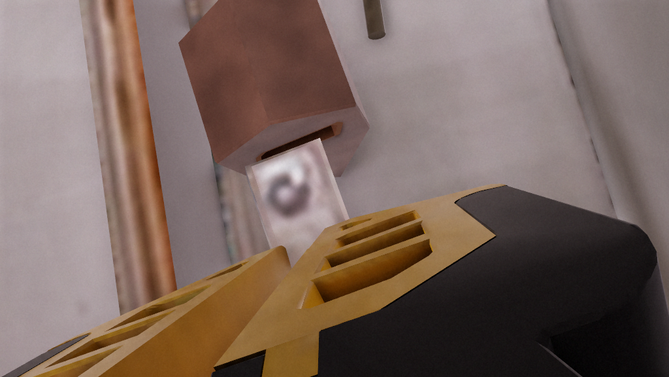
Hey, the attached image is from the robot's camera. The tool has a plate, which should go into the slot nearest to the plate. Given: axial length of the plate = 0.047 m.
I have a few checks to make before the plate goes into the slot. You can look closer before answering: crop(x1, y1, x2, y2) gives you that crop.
crop(170, 60, 390, 280)
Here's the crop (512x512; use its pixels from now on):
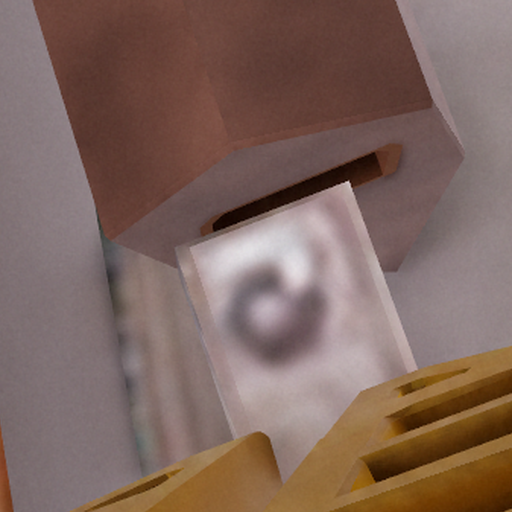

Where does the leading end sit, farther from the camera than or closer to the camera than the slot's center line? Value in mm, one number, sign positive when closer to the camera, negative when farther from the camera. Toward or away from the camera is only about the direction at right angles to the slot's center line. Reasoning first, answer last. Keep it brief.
Leading end at [255, 219], slot at [296, 197]
Gap along the axis ≈ 3.9 mm
Pushed straight in, it lands at [240, 174]
Its miss has a component of 39.7 px closer to the camera
Scale that way ≈ 3.71 px/mm
Offset = 39.7 / 3.71 = 10.7 mm
=> 10.7

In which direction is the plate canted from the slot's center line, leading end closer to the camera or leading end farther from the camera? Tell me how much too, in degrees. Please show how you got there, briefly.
If it were straight, the plate would be seen about 73° from end-on
It's seen about 75° from end-on
Its back end leans 75 - 73 = 2° farther from the camera, so its leading end points closer to the camera
=> Closer, 2 degrees
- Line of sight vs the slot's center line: 73 degrees
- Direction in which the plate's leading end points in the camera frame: [-0.34, -0.93, 0.16]
